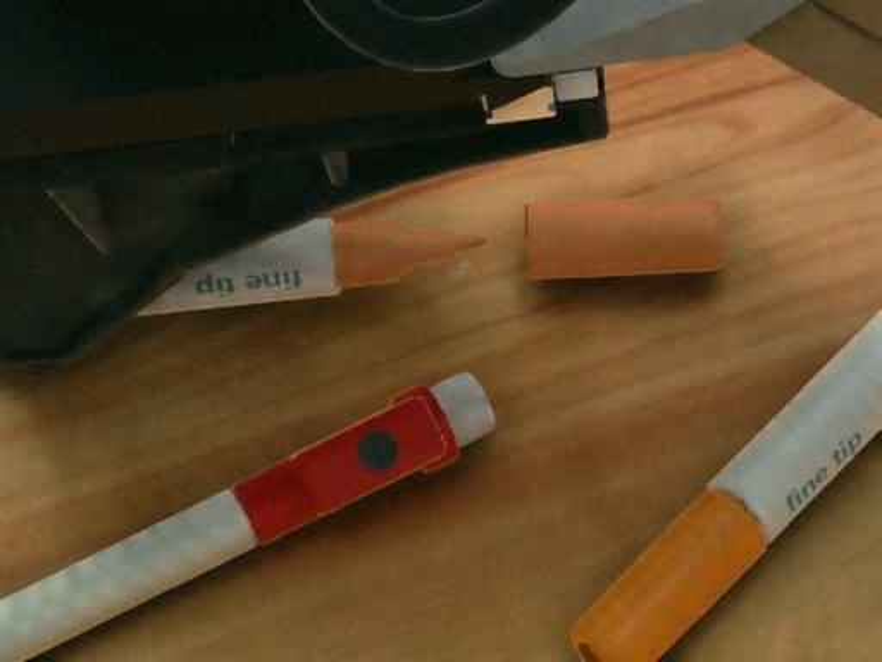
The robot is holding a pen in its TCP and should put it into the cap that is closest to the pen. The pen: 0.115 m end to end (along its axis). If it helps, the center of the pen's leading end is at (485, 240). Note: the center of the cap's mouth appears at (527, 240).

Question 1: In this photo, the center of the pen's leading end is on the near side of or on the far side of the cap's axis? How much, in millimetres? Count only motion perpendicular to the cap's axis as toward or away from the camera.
Can't tell exactly from this view: probably between 21.0 mm to the near side and 1.0 mm to the far side. I'd look again from closer, or from another side.

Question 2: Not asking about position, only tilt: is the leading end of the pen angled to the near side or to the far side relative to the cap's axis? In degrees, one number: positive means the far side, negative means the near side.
2

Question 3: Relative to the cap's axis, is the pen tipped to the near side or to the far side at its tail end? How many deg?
Near side, 2°

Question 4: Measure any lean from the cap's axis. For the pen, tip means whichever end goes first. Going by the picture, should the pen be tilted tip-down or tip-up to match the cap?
tip-down

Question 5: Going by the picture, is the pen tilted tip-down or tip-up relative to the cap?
tip-up

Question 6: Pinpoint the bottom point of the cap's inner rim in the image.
(528, 274)

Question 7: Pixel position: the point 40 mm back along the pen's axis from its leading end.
(236, 266)

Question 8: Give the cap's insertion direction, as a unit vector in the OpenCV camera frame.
[1.00, -0.03, -0.08]

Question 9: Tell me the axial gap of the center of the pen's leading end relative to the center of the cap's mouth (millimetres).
6.5 mm

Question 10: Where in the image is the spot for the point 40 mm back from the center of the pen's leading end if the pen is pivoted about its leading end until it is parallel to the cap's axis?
(236, 248)

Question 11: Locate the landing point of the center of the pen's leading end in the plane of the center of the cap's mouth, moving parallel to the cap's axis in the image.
(526, 238)
